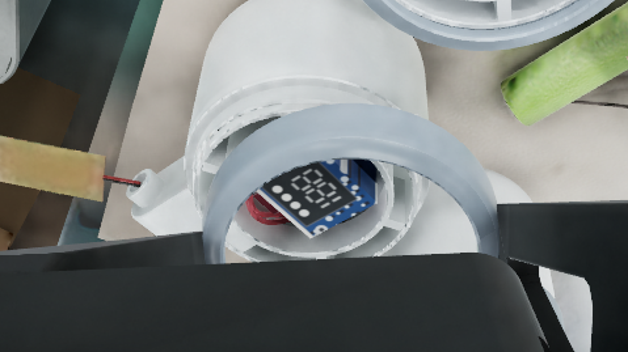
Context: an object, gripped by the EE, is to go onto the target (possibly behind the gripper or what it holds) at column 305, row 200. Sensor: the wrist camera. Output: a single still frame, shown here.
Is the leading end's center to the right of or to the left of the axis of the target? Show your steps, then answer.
Leading end at [349, 231], target at [305, 200]
Gap along the axis ≈ 17.8 mm
Pushed straight on, it lands at [350, 172]
Its miss has a component of 44.2 px to the right
Scale that way ≈ 4.47 px/mm
Offset = 44.2 / 4.47 = 9.9 mm
=> right
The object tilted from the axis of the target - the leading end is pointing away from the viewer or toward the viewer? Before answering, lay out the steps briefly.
If it were straight, the object would be seen about 46° from end-on
It's seen about 38° from end-on
Its back end leans 46 - 38 = 8° toward the viewer, so its leading end points away from the viewer
=> away
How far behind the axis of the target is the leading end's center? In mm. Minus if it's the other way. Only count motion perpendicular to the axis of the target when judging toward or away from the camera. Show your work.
Leading end at [349, 231], target at [305, 200]
Gap along the axis ≈ 17.8 mm
Pushed straight on, it lands at [350, 172]
Its miss has a component of 29.0 px toward the viewer
Scale that way ≈ 3.26 px/mm
Offset = 29.0 / 3.26 = 8.9 mm
=> -8.9
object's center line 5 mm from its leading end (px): [349, 246]
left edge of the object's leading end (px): [204, 225]
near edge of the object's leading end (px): [357, 102]
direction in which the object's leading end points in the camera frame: [0.04, -0.59, 0.81]
